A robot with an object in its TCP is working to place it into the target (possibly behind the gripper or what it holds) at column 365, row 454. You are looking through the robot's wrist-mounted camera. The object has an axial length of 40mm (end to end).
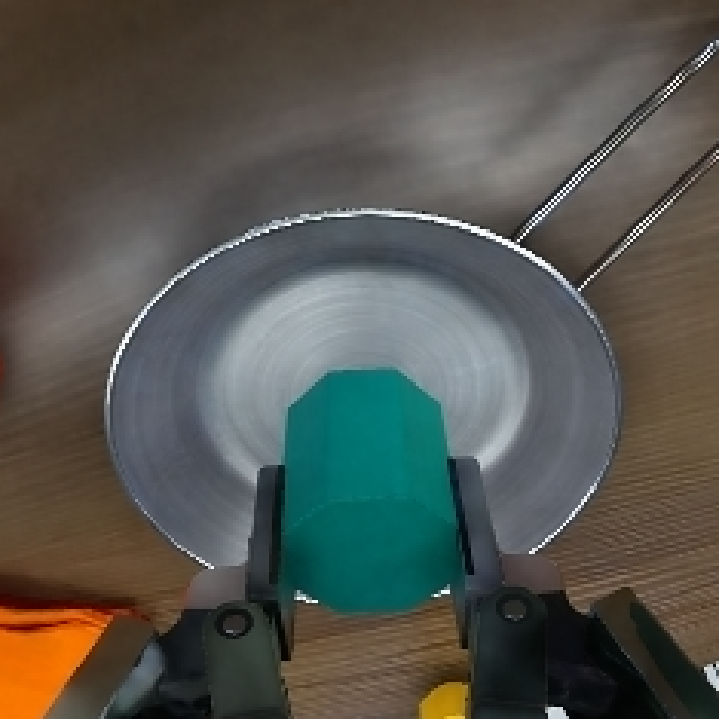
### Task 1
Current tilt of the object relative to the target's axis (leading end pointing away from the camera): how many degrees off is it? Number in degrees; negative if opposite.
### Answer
0.2
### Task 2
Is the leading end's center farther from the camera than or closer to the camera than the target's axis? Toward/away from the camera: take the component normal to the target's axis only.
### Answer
Closer
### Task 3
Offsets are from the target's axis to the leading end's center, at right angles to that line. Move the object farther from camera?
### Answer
Yes
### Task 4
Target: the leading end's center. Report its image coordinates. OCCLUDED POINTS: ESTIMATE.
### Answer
(364, 431)
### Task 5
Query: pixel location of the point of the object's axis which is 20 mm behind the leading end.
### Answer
(367, 490)
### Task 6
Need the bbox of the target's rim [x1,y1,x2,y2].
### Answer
[113, 220, 612, 601]
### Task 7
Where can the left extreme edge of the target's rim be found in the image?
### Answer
(121, 466)
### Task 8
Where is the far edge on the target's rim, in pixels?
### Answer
(372, 601)
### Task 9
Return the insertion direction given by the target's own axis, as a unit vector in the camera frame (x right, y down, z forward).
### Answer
[-0.05, -0.67, 0.74]
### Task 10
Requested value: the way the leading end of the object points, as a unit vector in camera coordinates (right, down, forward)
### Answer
[-0.04, -0.67, 0.75]
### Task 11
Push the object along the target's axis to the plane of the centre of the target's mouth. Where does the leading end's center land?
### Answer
(364, 418)
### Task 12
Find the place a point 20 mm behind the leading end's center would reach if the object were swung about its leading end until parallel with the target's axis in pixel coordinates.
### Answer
(368, 490)
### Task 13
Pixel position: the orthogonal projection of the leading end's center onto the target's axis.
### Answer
(365, 467)
